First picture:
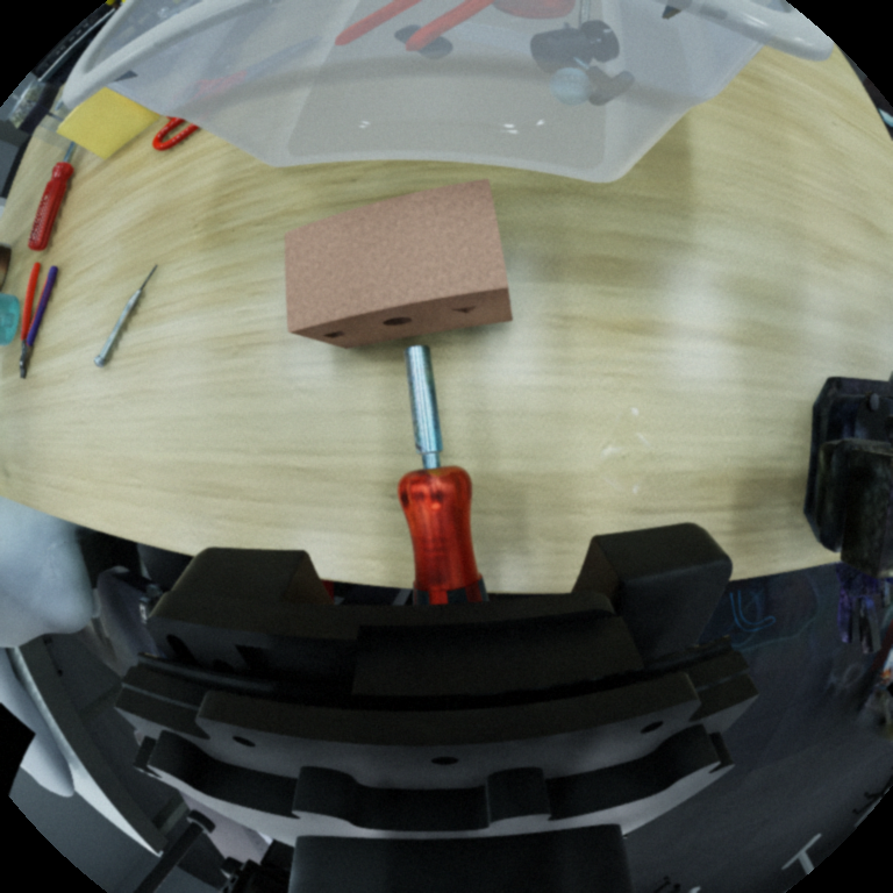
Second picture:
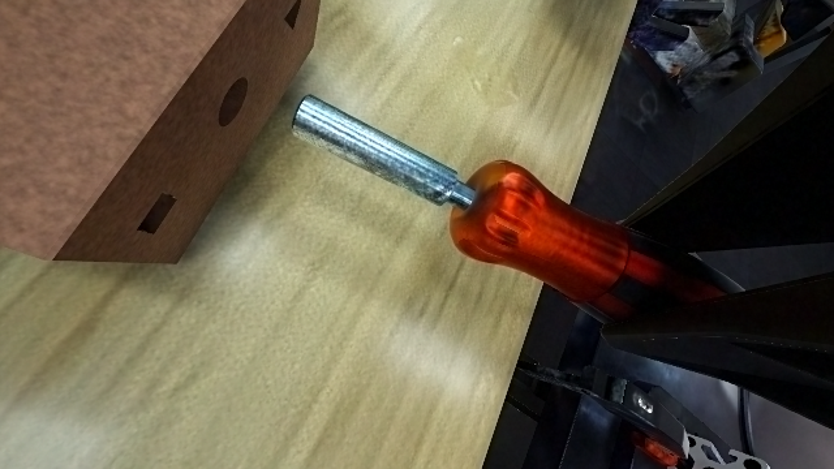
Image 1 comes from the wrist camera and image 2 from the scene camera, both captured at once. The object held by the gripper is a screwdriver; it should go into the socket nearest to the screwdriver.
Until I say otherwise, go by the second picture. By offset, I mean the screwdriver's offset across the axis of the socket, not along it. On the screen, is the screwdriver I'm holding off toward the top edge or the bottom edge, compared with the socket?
top
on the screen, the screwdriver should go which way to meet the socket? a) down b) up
a
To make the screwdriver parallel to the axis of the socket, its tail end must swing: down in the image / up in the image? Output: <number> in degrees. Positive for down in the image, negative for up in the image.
4
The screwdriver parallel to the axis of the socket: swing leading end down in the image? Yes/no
No
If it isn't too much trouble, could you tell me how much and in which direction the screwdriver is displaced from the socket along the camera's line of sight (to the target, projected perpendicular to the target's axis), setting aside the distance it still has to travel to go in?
3.6 mm away from the camera
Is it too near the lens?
No
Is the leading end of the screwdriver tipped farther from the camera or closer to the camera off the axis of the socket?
Farther
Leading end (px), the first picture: (416,348)
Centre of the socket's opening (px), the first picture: (397,321)
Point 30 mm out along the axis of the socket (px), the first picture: (406,396)
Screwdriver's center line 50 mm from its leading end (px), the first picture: (433,477)
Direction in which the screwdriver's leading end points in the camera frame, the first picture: [-0.13, -0.99, 0.03]
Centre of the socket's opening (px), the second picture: (233,102)
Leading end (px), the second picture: (300,114)
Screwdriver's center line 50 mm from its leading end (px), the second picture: (478,204)
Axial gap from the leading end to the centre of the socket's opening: 11.8 mm
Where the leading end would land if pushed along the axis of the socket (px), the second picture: (249,83)
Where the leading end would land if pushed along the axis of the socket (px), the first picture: (413,319)
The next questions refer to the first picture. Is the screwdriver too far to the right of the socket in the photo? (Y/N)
Y
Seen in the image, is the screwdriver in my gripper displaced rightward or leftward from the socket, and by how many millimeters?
Rightward, 6.3 mm
